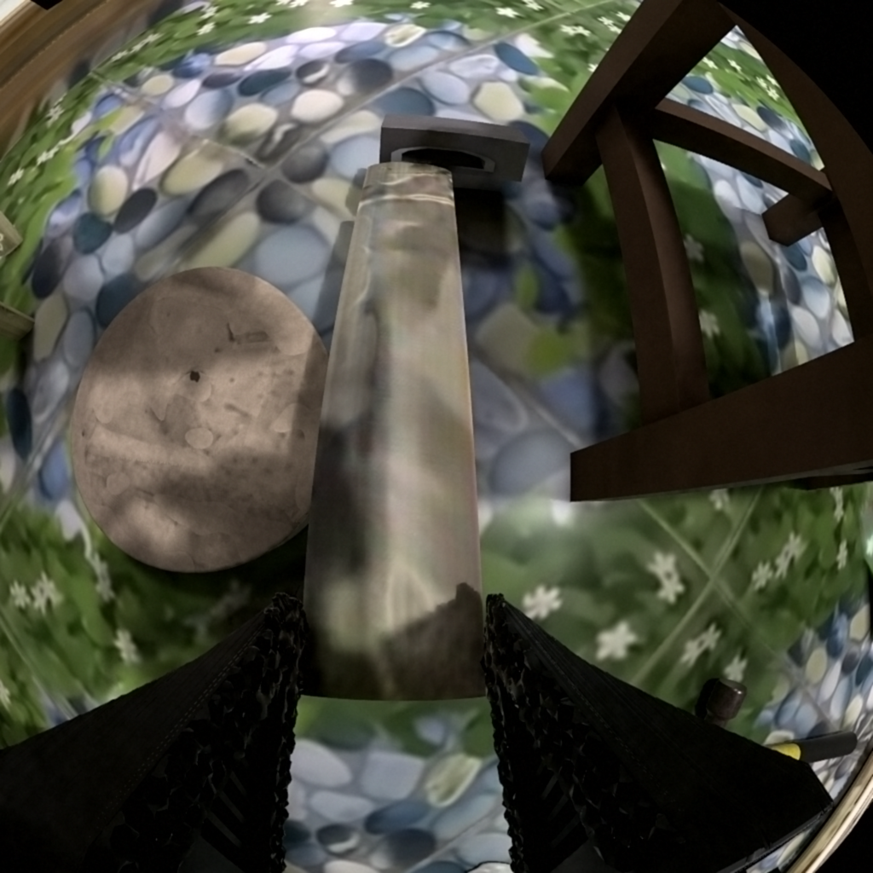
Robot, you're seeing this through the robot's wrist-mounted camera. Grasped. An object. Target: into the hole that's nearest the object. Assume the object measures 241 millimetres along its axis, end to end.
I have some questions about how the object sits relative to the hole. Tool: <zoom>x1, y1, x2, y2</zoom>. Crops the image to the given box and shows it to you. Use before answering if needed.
<zoom>260, 110, 590, 440</zoom>
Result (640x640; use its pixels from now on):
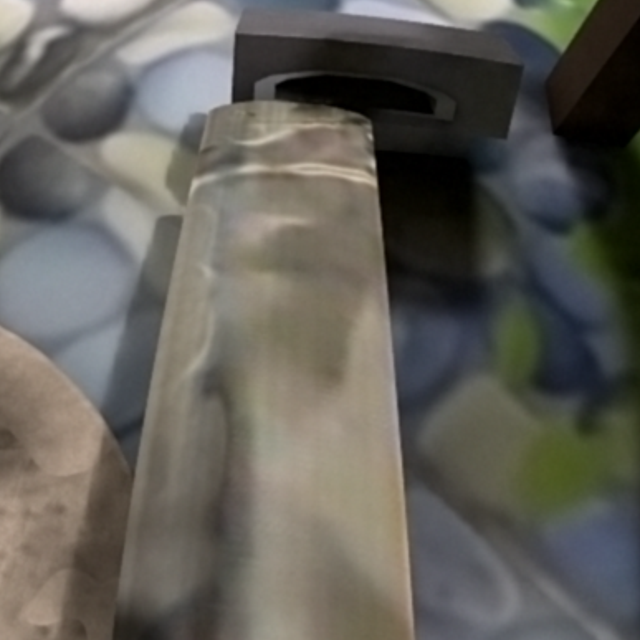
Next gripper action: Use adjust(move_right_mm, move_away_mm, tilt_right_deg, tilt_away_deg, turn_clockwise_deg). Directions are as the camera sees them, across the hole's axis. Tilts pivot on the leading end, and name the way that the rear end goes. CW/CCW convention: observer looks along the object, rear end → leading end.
adjust(19.2, -5.4, 0, -6, 0)
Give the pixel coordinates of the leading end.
(290, 115)
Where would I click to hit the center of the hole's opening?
(356, 91)
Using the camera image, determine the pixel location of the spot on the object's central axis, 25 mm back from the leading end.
(287, 153)
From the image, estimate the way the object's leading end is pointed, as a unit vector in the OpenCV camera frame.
[-0.02, -0.87, 0.49]
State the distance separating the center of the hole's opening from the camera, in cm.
25.8 cm
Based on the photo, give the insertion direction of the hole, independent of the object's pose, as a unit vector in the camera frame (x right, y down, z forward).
[-0.03, -0.82, 0.57]
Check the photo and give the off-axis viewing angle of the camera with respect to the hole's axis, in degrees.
17.9
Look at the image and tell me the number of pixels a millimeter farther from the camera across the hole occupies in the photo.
3.1
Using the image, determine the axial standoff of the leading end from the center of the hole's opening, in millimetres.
4.9
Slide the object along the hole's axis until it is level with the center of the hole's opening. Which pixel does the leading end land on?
(290, 109)
